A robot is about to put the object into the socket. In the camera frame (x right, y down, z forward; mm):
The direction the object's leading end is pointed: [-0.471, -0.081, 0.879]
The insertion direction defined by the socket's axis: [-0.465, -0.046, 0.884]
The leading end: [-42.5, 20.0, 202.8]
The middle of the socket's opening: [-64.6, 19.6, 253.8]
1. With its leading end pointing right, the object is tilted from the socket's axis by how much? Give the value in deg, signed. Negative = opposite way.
-0.4

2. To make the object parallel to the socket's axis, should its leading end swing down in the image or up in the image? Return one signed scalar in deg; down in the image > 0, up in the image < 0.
+2.0

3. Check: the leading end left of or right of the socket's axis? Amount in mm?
left, 4.2 mm
